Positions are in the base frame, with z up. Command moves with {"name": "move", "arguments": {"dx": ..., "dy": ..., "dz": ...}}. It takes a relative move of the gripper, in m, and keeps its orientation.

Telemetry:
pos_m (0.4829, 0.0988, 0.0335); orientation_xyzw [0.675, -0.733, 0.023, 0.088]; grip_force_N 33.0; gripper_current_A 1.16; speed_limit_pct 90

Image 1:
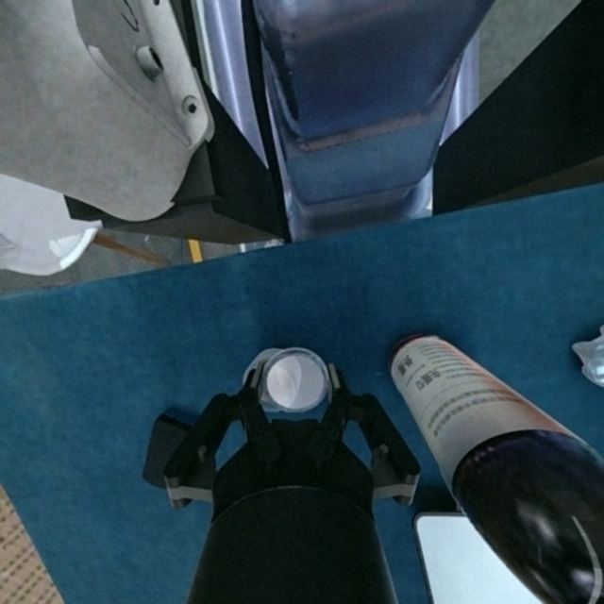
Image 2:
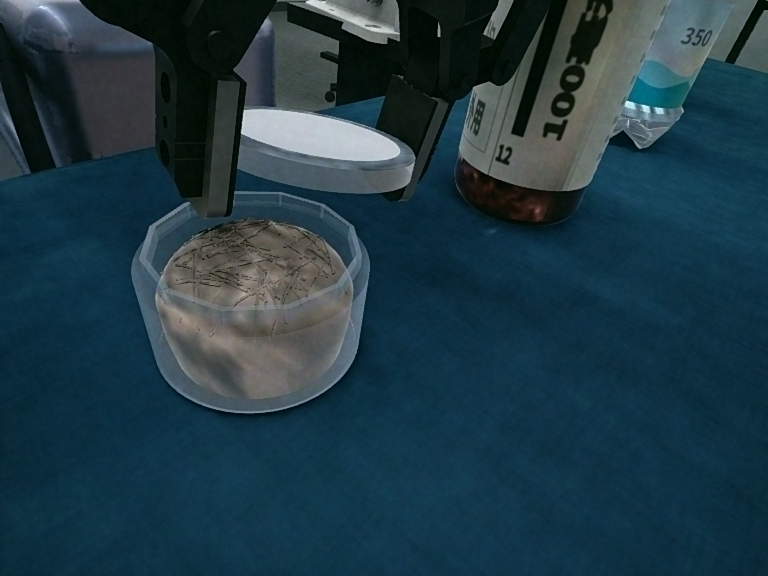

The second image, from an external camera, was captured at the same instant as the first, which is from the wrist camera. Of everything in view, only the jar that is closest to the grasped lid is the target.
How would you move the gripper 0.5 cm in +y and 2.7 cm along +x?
{"name": "move", "arguments": {"dx": 0.0270, "dy": 0.0050, "dz": 0.0000}}
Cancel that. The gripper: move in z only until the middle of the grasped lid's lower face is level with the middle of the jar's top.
{"name": "move", "arguments": {"dx": 0.0000, "dy": 0.0000, "dz": -0.0097}}
